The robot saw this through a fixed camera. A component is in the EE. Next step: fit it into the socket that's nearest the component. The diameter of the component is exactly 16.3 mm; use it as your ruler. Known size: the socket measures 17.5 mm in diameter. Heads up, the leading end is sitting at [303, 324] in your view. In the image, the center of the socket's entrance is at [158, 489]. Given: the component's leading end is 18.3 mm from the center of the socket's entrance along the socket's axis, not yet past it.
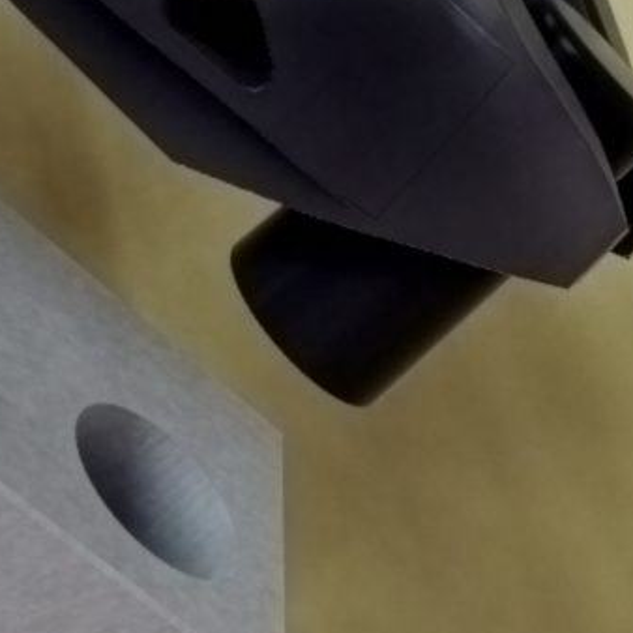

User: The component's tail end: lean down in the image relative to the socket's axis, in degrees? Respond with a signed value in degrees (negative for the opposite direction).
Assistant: 1
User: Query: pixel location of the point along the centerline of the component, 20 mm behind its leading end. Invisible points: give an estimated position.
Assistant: [498, 154]
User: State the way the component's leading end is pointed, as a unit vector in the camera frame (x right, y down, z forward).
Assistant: [-0.71, 0.63, 0.30]
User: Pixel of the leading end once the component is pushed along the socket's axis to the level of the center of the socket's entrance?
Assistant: [142, 471]
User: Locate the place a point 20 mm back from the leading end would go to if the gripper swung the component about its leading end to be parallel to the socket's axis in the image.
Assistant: [495, 150]
